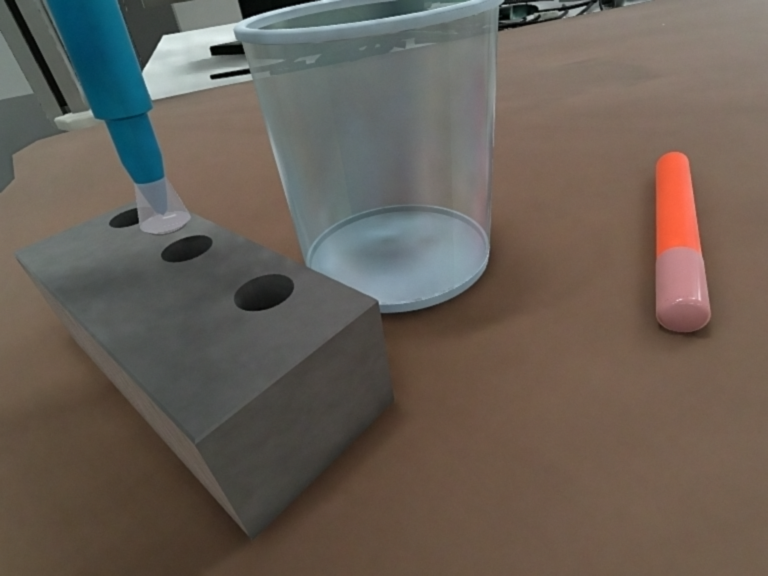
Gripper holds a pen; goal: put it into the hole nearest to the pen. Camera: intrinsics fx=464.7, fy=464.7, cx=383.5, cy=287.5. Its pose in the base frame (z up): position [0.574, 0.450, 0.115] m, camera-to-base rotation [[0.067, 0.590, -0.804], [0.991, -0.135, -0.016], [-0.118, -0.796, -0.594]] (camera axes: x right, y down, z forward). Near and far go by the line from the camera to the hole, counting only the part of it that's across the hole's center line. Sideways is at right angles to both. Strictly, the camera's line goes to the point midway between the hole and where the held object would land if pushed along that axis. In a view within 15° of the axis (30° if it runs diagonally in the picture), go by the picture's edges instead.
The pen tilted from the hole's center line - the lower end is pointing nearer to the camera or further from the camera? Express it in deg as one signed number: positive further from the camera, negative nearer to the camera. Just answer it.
-1
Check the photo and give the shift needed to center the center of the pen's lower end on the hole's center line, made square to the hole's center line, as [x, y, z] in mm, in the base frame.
[-4.8, 0.7, 0.0]
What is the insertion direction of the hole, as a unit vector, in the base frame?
[0.00, 0.00, -1.00]
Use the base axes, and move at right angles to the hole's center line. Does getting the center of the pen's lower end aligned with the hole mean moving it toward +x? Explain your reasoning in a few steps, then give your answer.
Move to the right ≈ 2.8 mm, along [-0.44, 0.90, 0.00]
Move further from the camera ≈ 4.0 mm, along [-0.90, -0.44, 0.00]
x: 2.8 × -0.44 + 4.0 × -0.9 = -4.8 mm
=> No
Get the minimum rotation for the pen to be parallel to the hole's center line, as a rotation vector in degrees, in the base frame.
[2, 3, 0]
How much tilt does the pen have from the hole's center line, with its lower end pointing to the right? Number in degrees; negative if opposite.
-3
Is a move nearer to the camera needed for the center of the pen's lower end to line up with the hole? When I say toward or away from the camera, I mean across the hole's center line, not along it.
No
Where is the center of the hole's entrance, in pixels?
[187, 248]
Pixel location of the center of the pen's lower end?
[168, 227]
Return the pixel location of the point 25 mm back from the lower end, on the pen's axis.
[138, 148]
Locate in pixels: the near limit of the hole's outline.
[192, 259]
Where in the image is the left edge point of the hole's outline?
[161, 257]
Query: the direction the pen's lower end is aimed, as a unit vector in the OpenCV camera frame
[0.08, 0.83, 0.56]
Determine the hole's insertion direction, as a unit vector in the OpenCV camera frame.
[0.12, 0.80, 0.59]
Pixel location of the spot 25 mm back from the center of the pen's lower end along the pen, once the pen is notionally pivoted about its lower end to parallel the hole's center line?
[133, 150]
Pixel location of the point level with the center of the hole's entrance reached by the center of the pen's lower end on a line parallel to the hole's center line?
[181, 256]
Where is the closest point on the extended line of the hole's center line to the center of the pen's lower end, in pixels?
[174, 219]
